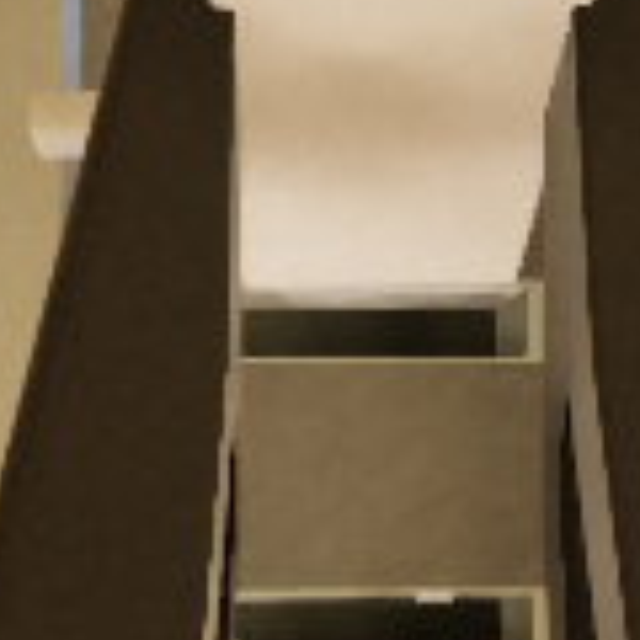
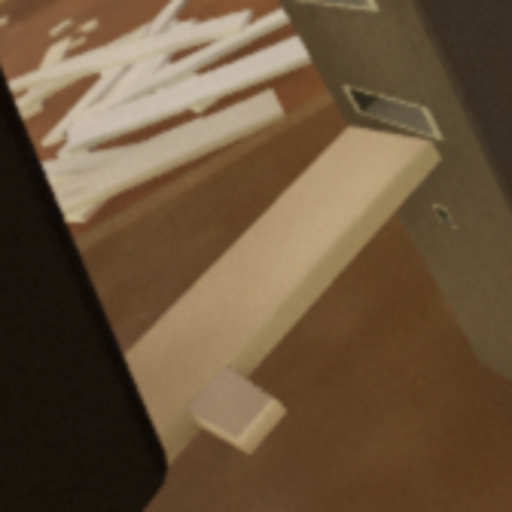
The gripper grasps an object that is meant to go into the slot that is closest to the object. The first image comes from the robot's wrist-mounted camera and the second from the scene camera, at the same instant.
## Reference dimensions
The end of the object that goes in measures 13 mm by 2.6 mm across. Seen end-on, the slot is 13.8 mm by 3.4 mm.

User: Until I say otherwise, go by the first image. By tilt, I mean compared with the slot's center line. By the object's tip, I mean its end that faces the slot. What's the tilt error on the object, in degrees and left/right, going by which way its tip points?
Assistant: 6° right
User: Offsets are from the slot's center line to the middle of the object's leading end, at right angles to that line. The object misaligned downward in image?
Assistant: No
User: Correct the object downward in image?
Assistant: Yes
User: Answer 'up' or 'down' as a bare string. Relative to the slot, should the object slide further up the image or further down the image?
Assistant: down
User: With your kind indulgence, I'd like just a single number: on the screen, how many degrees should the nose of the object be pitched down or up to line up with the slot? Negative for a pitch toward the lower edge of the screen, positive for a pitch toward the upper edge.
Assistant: +5°
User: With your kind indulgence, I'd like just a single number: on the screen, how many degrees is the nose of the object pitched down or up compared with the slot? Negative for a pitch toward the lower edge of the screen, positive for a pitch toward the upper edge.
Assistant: -5°
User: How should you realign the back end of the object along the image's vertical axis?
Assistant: Tilt it down
